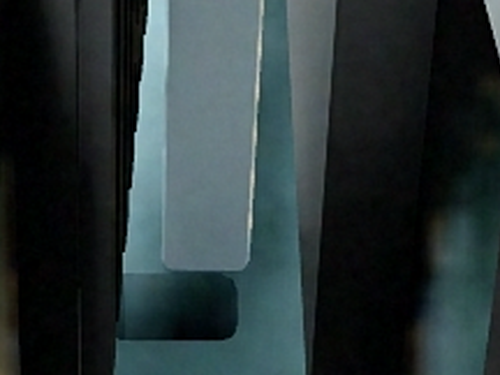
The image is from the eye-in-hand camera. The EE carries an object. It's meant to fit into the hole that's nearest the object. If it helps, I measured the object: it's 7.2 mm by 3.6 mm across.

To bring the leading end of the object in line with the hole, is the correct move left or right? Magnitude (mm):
2.6 mm left

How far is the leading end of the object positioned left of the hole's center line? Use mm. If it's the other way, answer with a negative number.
-2.6

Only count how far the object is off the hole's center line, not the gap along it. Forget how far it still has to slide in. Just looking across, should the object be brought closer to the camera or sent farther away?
closer

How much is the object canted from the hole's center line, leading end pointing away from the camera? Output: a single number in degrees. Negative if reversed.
-2

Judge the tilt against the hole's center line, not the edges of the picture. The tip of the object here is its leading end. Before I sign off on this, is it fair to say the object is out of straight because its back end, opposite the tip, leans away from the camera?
Yes

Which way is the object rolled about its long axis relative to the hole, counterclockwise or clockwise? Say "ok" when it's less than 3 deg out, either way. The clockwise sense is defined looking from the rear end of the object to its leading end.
ok

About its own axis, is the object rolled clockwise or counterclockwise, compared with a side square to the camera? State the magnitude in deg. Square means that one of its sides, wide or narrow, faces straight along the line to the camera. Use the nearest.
1 deg counterclockwise

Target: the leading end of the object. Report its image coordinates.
x=205, y=259

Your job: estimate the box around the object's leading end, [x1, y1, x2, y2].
[161, 243, 248, 275]

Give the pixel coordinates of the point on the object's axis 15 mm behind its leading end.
x=210, y=120

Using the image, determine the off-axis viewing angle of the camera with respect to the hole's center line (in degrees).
42

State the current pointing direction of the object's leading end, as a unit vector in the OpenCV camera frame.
[-0.04, 0.83, 0.56]

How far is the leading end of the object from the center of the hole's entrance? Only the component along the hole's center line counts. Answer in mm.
3.6 mm

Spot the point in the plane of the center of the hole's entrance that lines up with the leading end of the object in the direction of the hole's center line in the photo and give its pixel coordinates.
x=204, y=289
